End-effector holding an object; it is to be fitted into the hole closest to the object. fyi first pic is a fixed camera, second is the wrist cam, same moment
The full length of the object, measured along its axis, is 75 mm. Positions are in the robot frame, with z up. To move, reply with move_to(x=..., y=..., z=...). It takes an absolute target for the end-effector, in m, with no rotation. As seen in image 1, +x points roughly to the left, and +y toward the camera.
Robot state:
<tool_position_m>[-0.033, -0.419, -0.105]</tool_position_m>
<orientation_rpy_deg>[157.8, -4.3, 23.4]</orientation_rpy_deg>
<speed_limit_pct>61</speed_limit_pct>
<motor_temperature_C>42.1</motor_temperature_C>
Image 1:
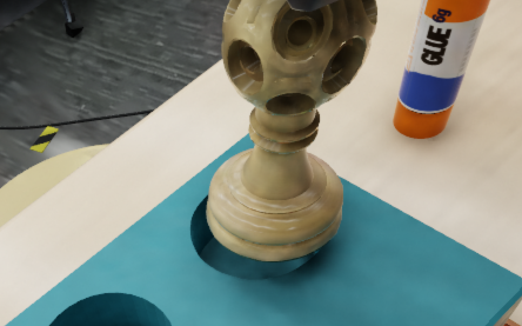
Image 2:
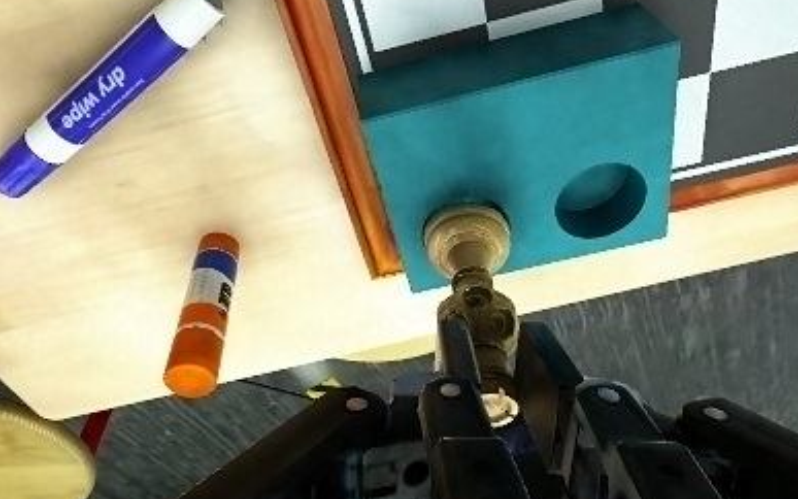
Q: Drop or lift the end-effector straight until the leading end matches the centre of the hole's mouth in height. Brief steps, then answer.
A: Now at [-0.033, -0.419, -0.105]
Move by [0.000, 0.000, -0.007]
x: -0.033 + 0.000 = -0.033
y: -0.419 + 0.000 = -0.419
z: -0.105 - 0.007 = -0.112
So: move_to(x=-0.033, y=-0.419, z=-0.112)
